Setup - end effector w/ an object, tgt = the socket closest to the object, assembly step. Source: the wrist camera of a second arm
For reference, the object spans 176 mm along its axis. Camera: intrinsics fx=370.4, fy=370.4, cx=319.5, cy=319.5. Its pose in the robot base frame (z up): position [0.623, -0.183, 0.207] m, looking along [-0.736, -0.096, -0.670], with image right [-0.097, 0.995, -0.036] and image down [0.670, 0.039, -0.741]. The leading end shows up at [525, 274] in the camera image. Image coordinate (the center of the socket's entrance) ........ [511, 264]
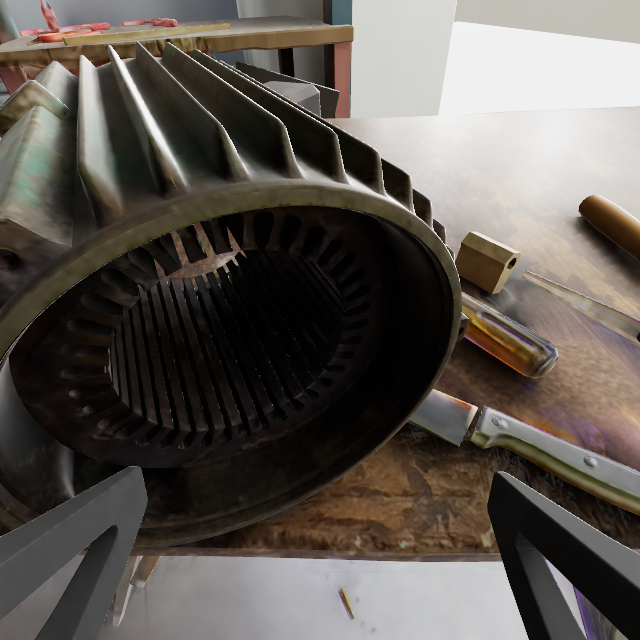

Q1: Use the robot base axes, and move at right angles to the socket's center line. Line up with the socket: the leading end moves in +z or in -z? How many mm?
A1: -z, 3 mm
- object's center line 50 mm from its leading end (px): [586, 305]

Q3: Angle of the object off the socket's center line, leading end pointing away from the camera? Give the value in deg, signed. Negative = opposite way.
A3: 13

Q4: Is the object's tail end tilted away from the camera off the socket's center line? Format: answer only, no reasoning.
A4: no

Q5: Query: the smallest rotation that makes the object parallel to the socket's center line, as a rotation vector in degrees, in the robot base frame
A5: [-5, 6, 11]

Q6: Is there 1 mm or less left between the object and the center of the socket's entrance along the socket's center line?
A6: no

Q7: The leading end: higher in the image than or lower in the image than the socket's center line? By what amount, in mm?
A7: lower, 2 mm

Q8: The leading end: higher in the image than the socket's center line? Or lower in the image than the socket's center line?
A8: lower
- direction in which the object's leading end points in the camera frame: [-0.38, -0.51, 0.77]

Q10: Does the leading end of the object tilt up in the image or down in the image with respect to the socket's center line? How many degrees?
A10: 0°
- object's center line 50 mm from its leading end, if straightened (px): [591, 308]
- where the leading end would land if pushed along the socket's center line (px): [506, 264]
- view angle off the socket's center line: 68°

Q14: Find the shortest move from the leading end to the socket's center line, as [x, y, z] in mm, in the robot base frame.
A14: [-5.6, 6.8, -3.1]
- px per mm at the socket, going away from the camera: 0.5

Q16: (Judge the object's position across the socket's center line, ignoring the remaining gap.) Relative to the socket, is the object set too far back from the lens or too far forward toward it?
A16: Too far forward toward the lens, 9 mm.

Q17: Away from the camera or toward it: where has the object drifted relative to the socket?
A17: Toward it
